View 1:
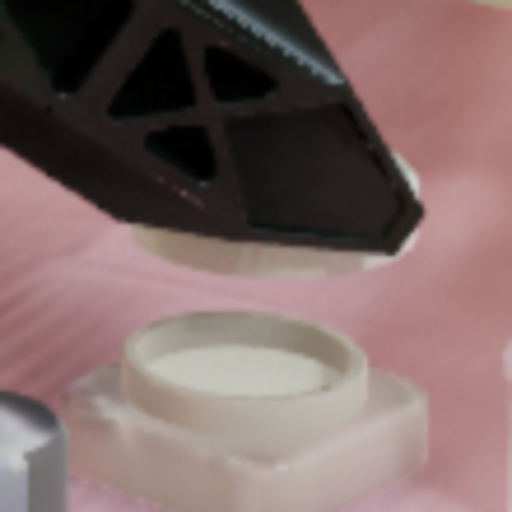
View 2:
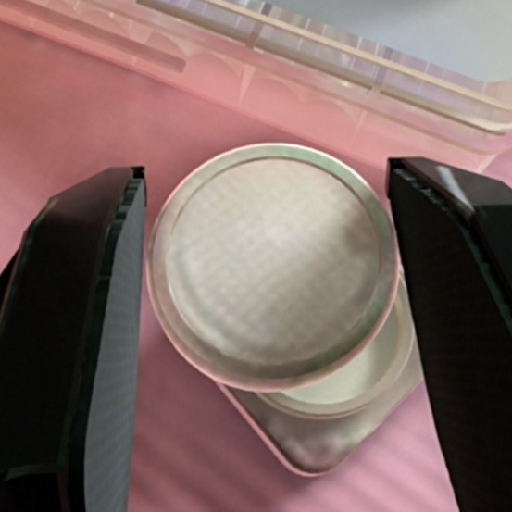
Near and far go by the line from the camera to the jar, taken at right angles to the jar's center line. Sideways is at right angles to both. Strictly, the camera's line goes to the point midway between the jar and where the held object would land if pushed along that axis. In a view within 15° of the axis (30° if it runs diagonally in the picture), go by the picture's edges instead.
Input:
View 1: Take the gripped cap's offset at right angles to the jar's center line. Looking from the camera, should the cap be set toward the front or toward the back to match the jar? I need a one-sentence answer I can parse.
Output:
It should be set toward the front.
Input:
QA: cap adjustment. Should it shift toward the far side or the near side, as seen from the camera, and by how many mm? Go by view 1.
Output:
Near side, 8.5 mm
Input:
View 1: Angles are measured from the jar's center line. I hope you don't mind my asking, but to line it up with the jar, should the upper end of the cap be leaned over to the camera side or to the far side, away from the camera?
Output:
Camera side
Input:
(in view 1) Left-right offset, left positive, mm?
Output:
-2.2 mm
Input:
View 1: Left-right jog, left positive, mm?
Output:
2.2 mm
